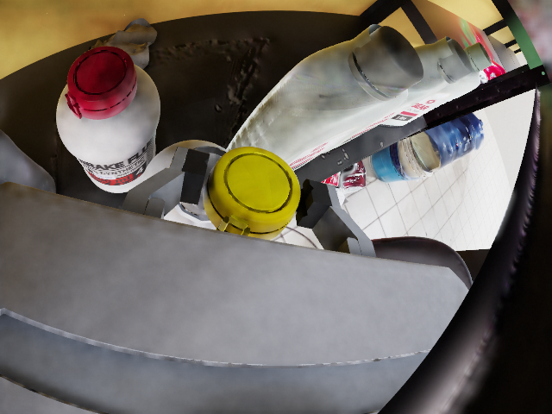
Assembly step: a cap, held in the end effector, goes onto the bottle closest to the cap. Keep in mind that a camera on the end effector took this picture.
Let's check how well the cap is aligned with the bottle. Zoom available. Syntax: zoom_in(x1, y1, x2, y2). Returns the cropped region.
zoom_in(150, 140, 350, 340)
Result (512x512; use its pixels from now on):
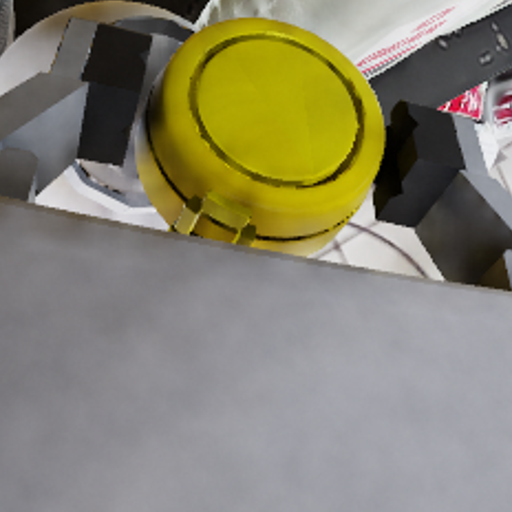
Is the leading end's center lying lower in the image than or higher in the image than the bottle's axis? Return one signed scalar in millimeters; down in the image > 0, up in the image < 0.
13
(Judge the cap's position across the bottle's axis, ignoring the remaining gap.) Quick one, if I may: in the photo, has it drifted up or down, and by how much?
Down, 13 mm
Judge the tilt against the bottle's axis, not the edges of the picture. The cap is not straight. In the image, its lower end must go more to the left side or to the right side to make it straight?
left
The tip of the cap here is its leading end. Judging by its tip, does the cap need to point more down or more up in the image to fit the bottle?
up
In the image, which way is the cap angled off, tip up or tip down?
Tip down
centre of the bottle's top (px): (152, 105)
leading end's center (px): (247, 162)
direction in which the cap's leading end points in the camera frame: [-0.36, 0.48, 0.80]
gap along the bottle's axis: 14 mm
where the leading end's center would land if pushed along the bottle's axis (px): (223, 173)
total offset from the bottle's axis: 20 mm
